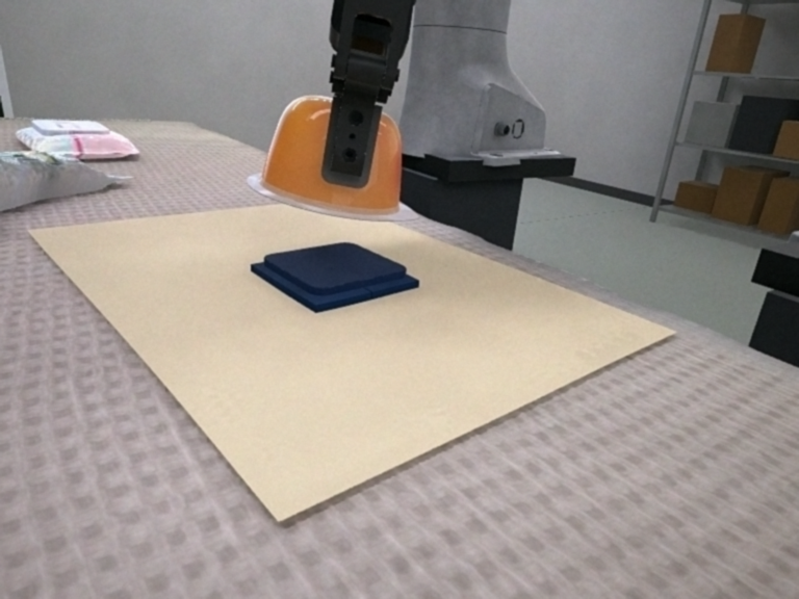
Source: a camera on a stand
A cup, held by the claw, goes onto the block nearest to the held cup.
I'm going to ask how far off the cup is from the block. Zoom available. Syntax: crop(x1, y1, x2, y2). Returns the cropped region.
crop(210, 80, 500, 370)
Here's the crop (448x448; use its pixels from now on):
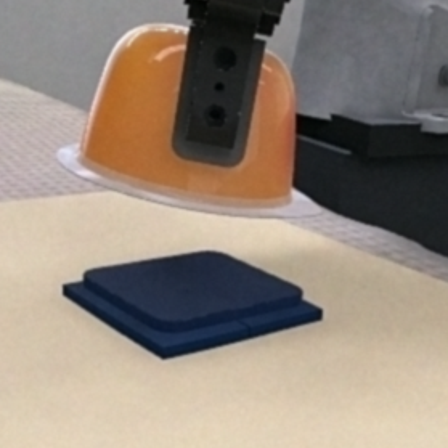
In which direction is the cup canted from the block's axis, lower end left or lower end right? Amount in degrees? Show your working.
Lower end at (192, 181)
10 mm back along its center line: (197, 152)
If it were straight, that would be at (193, 152)
The difference has a component of 4.3 px right
At about 2.94 px/mm, that's 4.3 / 2.94 = 1.5 mm
Its rear end leans asin(1.5 / 10) = 9° that way, so its lower end points left
Answer: 9 degrees left
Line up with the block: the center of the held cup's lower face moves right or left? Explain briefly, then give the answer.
Lower end at (192, 181), block at (193, 281)
Gap along the axis ≈ 32.9 mm
Pushed straight on, it lands at (189, 271)
Its miss has a component of 3.8 px left
Scale that way ≈ 2.83 px/mm
Offset = 3.8 / 2.83 = 1.3 mm
Answer: right
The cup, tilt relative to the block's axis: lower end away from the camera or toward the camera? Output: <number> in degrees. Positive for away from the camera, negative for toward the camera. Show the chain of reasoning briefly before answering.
If it were straight, the cup would be seen about 78° from end-on
It's seen about 78° from end-on
Its rear end leans 78 - 78 = 0°
Answer: 0
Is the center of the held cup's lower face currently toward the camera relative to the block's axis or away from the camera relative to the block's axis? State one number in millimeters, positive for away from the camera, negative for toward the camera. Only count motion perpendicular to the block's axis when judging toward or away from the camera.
+10.6
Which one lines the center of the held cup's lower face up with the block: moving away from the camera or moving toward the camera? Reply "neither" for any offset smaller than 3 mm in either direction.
toward
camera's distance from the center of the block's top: 30.6 cm
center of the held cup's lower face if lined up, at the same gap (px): (196, 188)
